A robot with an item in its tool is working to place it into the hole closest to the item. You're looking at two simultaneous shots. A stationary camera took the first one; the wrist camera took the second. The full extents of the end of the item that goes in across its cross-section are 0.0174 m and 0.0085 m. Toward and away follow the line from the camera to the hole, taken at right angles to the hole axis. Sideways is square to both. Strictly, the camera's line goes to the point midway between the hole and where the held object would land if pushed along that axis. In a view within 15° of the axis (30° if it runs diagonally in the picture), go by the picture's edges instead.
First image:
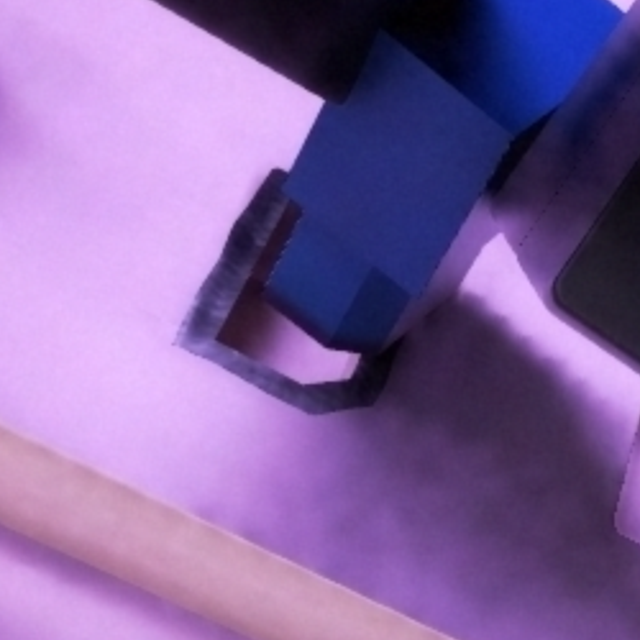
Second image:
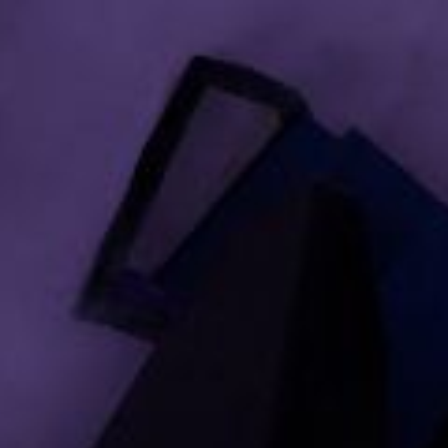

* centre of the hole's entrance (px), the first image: x=315, y=295
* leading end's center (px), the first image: x=373, y=284
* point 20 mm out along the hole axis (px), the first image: x=424, y=100
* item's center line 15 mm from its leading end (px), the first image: x=455, y=139
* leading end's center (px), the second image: x=261, y=222
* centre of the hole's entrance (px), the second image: x=208, y=210
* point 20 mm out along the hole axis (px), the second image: x=307, y=323
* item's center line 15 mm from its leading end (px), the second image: x=338, y=304
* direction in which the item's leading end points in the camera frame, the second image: [-0.34, -0.28, 0.90]
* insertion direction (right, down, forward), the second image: [-0.35, -0.29, 0.89]
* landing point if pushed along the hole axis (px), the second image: x=249, y=209
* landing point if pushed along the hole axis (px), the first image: x=359, y=307
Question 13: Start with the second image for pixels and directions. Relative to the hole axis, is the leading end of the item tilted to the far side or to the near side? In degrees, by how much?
1° to the far side
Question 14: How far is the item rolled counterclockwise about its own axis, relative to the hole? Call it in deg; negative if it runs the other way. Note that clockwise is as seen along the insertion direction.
-17
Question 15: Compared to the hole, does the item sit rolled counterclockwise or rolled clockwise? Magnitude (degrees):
17° clockwise
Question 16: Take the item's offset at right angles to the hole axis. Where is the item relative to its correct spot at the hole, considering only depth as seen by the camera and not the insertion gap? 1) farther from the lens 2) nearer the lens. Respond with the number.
1
